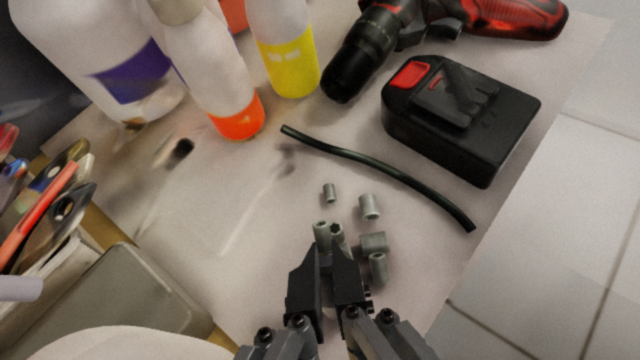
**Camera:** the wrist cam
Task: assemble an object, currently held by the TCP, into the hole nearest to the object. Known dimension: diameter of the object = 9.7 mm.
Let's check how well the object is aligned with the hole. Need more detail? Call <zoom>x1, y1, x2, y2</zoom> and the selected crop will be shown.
<zoom>280, 200, 380, 300</zoom>
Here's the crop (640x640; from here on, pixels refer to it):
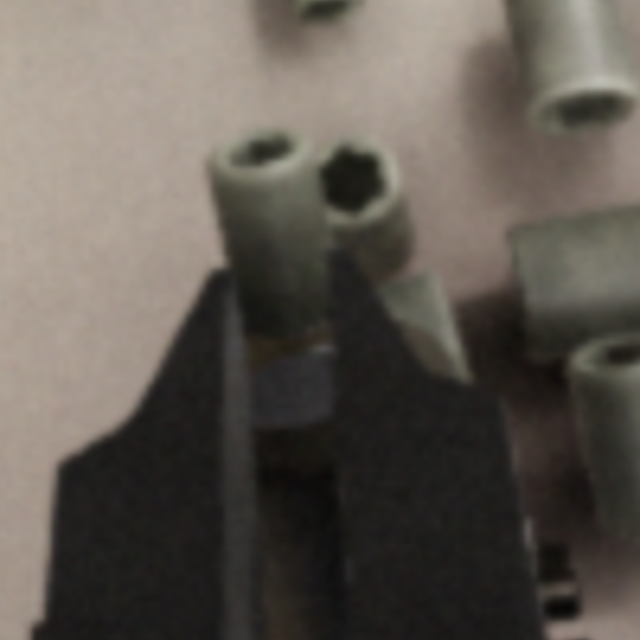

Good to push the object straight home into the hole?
No. Swing the object's back end 2° away from the camera, pivoting on its leading end. Shift the object 0.5 cm toward the camera. Then guide it straight in.
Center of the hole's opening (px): (306, 387)
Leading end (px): (291, 313)
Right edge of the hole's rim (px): (374, 372)
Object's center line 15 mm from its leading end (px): (261, 165)
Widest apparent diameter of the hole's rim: 139 px
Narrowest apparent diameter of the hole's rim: 68 px
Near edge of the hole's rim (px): (313, 422)
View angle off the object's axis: 61°
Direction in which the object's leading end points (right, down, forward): [0.18, 0.93, 0.31]
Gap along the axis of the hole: 0.5 cm
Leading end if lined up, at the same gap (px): (296, 341)
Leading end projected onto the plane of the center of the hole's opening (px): (301, 358)
